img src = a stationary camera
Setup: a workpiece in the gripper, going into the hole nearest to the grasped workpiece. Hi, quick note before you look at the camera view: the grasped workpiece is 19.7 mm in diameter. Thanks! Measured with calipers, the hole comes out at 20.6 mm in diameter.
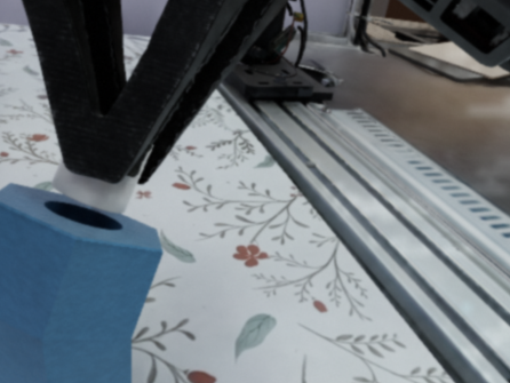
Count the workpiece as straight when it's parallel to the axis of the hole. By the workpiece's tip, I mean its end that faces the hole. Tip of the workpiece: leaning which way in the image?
Left
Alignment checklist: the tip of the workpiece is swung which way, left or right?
left
